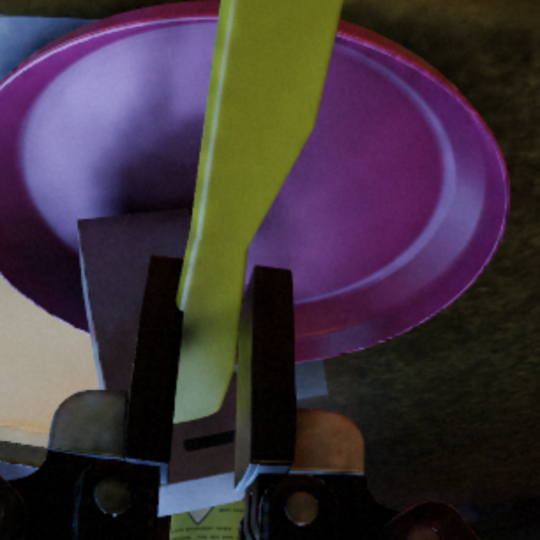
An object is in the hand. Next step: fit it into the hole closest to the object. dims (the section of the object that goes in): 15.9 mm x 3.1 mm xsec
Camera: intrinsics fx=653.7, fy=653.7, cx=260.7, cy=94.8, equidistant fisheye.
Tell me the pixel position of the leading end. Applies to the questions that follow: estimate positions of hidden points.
(191, 415)

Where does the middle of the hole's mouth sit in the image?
(211, 440)

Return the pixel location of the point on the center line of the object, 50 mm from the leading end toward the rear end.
(206, 330)

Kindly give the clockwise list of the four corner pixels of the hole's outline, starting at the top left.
(182, 440), (237, 429), (241, 441), (185, 452)

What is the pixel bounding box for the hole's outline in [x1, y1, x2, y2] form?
[182, 429, 241, 452]

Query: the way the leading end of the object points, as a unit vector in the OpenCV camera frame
[-0.15, 0.73, 0.67]

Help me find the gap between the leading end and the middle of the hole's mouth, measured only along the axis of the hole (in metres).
0.0252 m

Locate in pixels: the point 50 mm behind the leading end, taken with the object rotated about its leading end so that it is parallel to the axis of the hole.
(212, 325)

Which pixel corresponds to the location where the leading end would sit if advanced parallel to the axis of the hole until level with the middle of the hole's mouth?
(184, 444)

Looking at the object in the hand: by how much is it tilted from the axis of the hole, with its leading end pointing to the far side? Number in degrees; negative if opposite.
1

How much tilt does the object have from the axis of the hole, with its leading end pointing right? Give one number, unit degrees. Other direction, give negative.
1

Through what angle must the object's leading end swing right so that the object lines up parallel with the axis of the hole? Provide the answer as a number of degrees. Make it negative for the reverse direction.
-1

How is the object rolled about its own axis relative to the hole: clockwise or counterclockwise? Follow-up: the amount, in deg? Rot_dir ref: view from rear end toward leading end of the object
Counterclockwise, 2°

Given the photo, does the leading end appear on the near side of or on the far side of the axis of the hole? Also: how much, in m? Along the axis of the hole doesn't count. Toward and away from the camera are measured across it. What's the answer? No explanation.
Near side, 0.0035 m

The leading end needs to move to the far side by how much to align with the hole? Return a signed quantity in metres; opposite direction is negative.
0.0035

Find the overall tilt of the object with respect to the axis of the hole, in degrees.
2°
